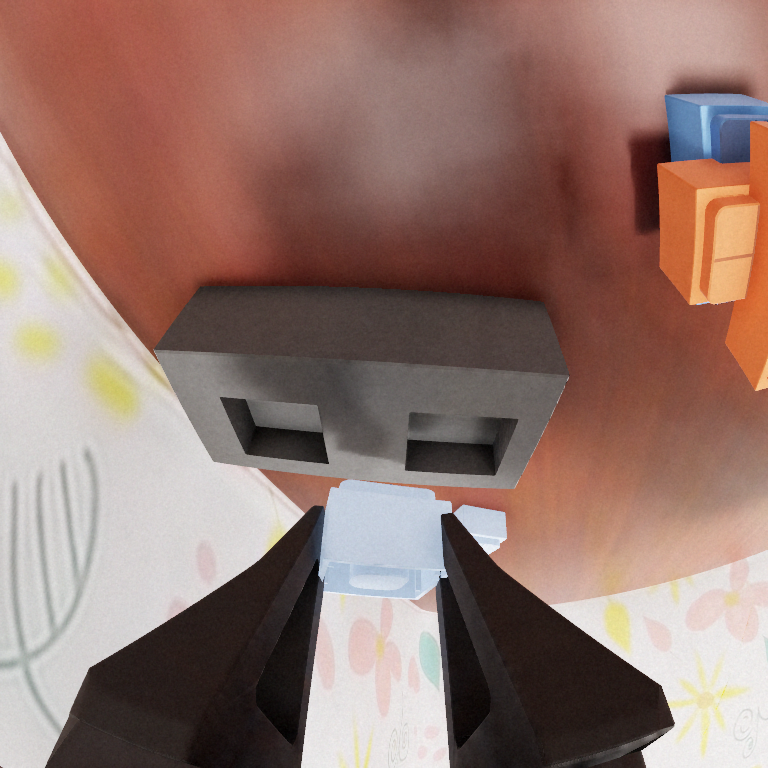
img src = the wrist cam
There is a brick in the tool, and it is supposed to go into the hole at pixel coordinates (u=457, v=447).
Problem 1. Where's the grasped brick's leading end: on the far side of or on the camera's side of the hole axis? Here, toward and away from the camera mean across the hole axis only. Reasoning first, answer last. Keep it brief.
Leading end at (380,505), hole at (457,447)
Gap along the axis ≈ 25.0 mm
Pushed straight in, it lands at (387,437)
Its miss has a component of 7.9 px towards the camera
Scale that way ≈ 1.75 px/mm
Offset = 7.9 / 1.75 = 4.5 mm
=> Camera's side
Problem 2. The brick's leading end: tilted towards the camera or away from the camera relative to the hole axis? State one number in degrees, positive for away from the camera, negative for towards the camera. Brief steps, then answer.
Leading end at (380,505)
20 mm back along its center line: (378,569)
If it were straight, that would be at (372,569)
The difference has a component of 0.3 px towards the camera
At about 1.1 px/mm, that's 0.3 / 1.1 = 0.3 mm
Its rear end leans asin(0.3 / 20) = 1° that way, so its leading end points away from the camera
=> 1
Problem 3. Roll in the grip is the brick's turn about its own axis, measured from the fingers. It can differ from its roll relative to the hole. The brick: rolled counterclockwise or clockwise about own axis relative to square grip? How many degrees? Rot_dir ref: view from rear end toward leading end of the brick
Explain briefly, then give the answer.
Across its leading end, its midline runs from (335,499) to (423,510)
Square in the fingers, that would run from (335,504) to (425,505)
So it's rolled about 13° clockwise
=> 13 degrees clockwise
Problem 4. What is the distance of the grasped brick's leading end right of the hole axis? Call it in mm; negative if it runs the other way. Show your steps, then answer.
Leading end at (380,505), hole at (457,447)
Gap along the axis ≈ 25.0 mm
Pushed straight in, it lands at (387,437)
Its miss has a component of 69.9 px left
Scale that way ≈ 3.01 px/mm
Offset = 69.9 / 3.01 = 23.2 mm
=> -23.2
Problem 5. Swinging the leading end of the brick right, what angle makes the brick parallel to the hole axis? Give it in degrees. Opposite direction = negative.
5
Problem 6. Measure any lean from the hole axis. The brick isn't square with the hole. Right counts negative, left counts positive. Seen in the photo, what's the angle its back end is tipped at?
-5°
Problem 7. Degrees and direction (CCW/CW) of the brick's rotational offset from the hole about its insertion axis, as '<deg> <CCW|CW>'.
13 CW
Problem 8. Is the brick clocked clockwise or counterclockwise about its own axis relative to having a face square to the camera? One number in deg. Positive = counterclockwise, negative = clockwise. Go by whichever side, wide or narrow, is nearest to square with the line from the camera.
-12
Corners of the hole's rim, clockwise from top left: (409,412), (518,418), (495,475), (404,470)
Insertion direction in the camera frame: [0.09, -0.72, 0.69]
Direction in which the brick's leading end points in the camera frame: [0.02, -0.71, 0.71]
